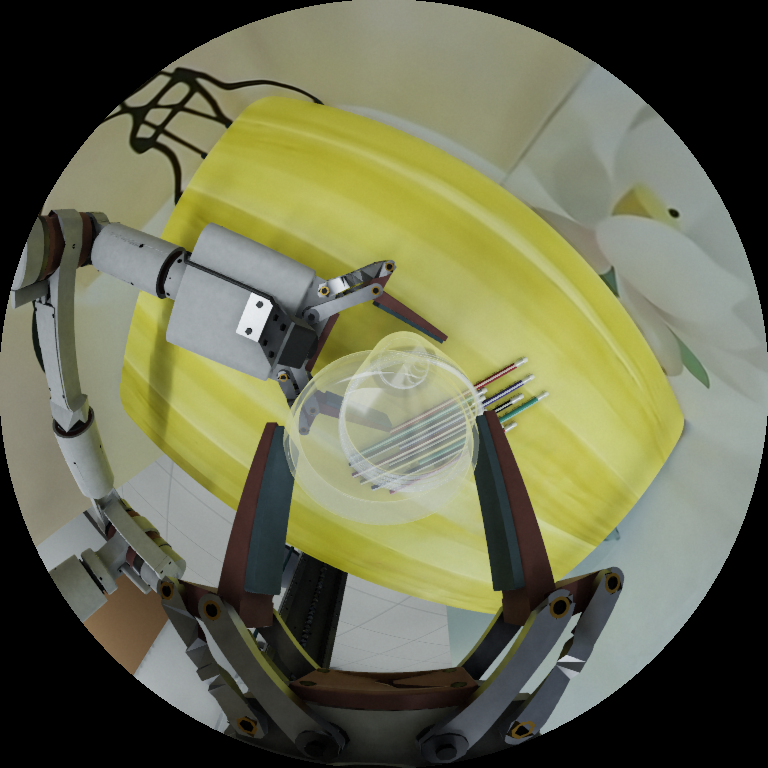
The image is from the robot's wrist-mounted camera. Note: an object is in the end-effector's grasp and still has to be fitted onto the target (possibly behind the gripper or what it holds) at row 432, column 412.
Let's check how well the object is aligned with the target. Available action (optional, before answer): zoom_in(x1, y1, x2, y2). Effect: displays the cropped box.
zoom_in(270, 260, 600, 590)
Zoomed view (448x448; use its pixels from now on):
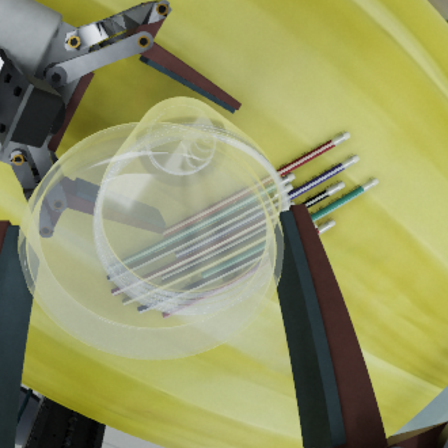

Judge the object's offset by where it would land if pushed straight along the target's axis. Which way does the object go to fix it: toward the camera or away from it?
Away from the camera, 2 mm.

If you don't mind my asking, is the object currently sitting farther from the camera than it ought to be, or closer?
closer

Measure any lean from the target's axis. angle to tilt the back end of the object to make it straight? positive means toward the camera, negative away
+5.0°

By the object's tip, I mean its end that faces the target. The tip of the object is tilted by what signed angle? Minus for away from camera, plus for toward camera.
+5.0°

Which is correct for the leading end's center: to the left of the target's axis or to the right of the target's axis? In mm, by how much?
left, 13 mm

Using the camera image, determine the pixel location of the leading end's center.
(151, 243)

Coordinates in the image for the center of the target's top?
(193, 234)

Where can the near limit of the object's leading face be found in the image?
(148, 121)

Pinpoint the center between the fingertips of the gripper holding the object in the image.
(149, 214)

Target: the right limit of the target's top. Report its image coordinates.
(292, 232)

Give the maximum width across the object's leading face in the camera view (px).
240 px

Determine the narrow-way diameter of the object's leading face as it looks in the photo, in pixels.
209 px

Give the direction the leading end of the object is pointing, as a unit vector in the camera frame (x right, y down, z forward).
[0.03, -0.32, 0.95]

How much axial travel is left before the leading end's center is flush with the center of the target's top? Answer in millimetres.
11 mm

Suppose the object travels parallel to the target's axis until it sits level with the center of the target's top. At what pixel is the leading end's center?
(153, 228)

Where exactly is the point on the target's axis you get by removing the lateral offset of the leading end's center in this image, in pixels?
(195, 250)

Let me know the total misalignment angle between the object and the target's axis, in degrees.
5.1 deg
